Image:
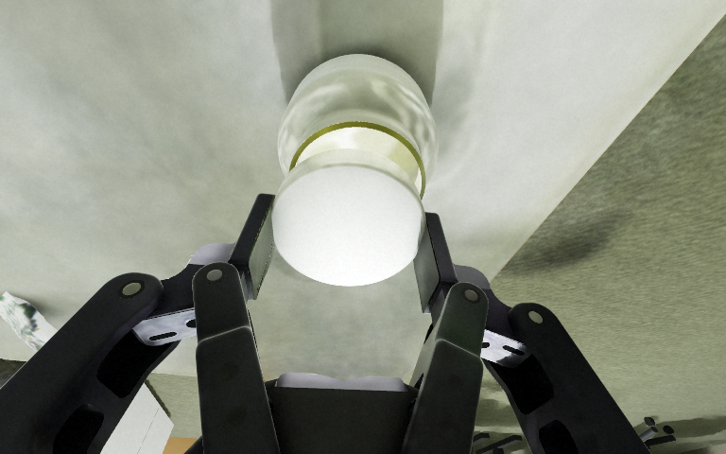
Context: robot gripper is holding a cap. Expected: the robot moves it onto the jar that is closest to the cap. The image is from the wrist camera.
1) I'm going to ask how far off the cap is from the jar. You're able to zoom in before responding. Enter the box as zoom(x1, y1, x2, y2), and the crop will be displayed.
zoom(220, 80, 450, 310)
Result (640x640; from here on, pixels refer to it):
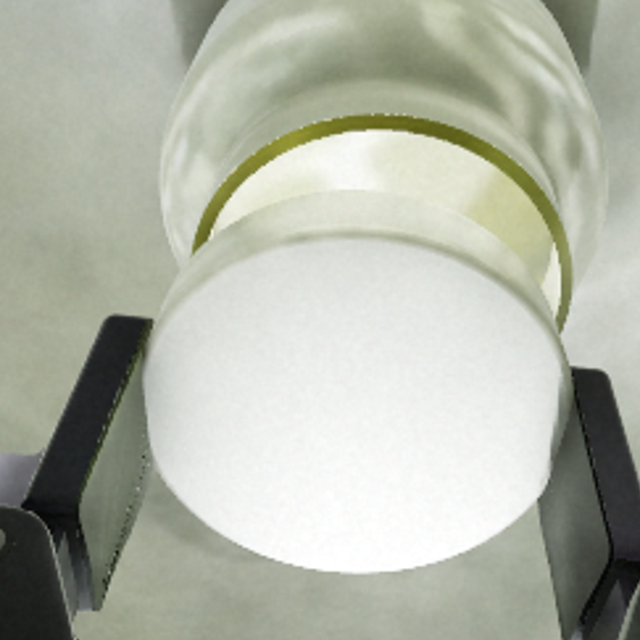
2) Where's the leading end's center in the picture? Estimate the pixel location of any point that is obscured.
[359, 380]
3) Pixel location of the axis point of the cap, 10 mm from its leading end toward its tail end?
[357, 419]
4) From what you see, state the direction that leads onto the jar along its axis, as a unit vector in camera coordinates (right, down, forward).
[0.00, -0.67, 0.74]
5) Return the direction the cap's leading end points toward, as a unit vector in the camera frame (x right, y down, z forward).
[-0.01, -0.61, 0.79]
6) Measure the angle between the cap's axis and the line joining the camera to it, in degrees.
35.9°
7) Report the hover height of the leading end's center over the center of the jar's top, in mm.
5.6 mm
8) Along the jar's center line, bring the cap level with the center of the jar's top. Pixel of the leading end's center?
[360, 358]
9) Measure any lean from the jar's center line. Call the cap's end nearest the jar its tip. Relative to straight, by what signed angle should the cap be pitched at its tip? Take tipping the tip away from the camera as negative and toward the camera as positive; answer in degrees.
+4.5°
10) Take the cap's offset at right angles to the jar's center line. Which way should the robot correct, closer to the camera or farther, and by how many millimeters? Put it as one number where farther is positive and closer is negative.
-10.9 mm
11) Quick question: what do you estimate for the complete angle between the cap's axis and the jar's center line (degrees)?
4.5°
